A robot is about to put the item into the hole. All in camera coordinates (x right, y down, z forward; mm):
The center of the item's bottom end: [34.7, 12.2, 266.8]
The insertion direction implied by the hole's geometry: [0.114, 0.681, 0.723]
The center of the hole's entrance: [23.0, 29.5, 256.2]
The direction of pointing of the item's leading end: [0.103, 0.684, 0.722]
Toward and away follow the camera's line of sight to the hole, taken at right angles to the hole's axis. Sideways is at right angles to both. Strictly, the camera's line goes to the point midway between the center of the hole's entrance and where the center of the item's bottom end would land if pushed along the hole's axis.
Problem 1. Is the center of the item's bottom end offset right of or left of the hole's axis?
Right
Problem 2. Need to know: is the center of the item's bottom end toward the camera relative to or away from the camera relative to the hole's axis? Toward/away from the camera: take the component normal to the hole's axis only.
Away
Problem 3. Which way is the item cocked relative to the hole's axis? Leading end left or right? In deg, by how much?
Left, 1°
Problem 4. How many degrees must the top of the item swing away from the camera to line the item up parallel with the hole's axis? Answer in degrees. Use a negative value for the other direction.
0
